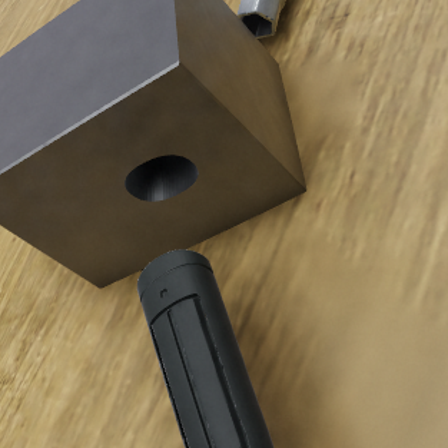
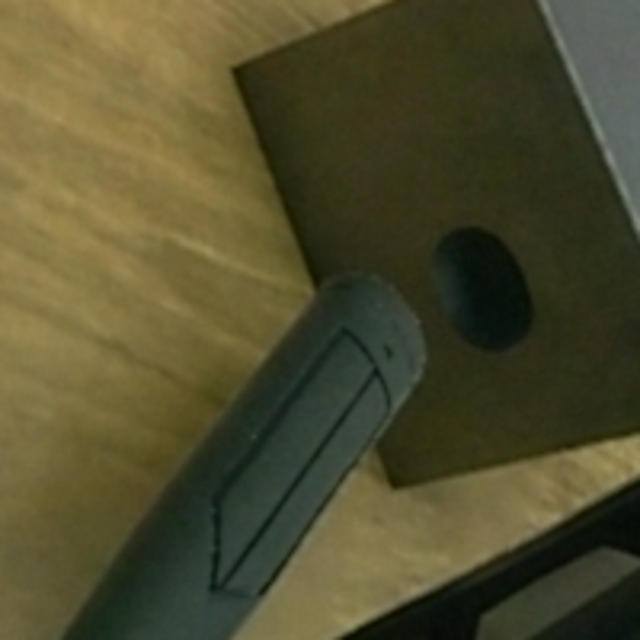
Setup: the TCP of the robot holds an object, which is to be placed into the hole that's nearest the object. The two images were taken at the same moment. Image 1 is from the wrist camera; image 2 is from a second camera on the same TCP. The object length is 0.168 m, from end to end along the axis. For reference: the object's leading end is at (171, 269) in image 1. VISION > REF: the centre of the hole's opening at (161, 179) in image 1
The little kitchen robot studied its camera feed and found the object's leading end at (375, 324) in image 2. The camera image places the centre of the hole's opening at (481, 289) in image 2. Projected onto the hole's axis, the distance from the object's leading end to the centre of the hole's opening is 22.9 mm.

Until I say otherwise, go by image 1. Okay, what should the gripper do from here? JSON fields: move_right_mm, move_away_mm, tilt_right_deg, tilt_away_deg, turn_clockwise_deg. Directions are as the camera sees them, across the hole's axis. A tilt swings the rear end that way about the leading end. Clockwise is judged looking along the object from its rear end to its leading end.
{"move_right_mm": -1.3, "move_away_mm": -6.6, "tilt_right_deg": -11, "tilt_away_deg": 6, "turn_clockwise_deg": 0}
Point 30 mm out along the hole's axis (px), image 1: (166, 279)
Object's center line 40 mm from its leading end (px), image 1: (216, 412)
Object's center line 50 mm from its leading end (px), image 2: (215, 536)
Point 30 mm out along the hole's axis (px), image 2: (397, 347)
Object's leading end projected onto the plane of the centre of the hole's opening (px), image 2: (440, 282)
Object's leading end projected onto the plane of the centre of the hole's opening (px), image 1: (167, 195)
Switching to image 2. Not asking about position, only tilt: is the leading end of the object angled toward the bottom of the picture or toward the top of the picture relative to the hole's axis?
Up
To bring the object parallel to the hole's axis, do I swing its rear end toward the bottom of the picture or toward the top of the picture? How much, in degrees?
Up, 12 deg
